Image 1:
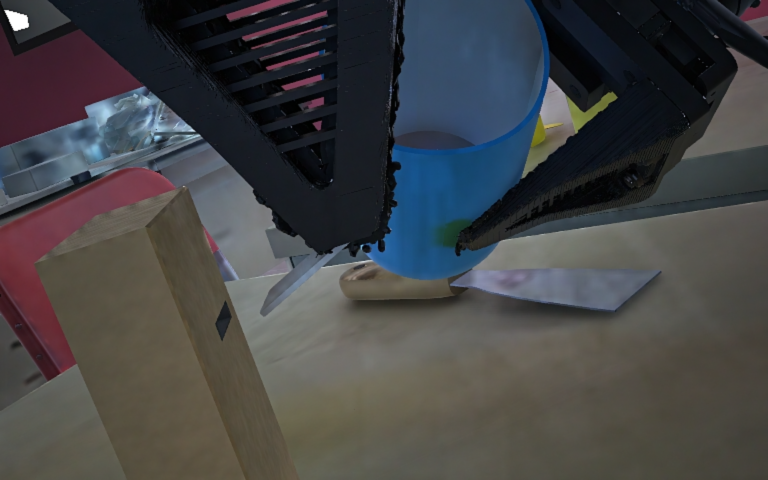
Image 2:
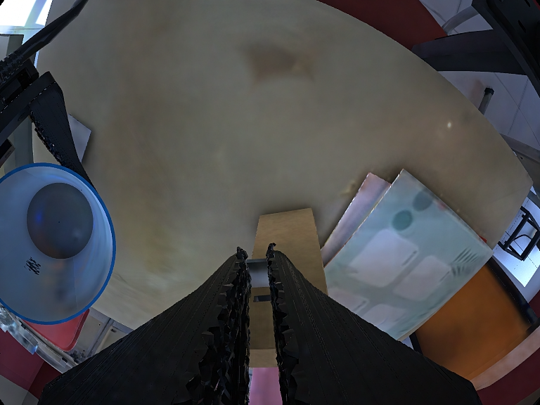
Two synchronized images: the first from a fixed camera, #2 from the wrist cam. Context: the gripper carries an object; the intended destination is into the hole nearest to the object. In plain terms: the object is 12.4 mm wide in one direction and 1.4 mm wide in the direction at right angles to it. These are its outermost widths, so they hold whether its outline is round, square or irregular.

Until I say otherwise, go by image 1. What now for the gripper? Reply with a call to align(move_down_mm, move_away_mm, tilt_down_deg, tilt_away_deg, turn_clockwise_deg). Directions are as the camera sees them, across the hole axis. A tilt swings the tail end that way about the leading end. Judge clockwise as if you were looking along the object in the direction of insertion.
align(0.5, -1.4, 21, 18, 5)

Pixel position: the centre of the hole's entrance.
(223, 320)

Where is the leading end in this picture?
(266, 303)

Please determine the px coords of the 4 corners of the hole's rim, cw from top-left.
(225, 303), (230, 317), (222, 337), (216, 323)

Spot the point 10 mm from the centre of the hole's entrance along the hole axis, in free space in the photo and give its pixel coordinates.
(265, 306)

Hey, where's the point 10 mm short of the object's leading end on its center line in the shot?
(296, 277)

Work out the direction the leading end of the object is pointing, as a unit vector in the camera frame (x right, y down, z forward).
[-0.72, 0.62, 0.31]

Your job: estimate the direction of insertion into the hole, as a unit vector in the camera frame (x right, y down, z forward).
[-0.95, 0.31, 0.04]

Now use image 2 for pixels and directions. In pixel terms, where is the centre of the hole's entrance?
(270, 297)

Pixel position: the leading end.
(262, 285)

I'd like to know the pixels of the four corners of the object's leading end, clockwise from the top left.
(250, 285), (275, 283), (275, 286), (250, 287)

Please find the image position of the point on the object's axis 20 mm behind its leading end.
(260, 271)

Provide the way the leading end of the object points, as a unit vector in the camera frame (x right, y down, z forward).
[0.03, 0.62, 0.79]

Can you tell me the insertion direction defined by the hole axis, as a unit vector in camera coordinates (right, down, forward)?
[0.21, 0.87, 0.44]

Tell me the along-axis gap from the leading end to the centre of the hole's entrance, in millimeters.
10 mm

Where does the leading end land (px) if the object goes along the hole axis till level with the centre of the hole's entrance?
(267, 298)

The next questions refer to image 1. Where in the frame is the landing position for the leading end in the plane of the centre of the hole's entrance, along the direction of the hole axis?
(224, 317)
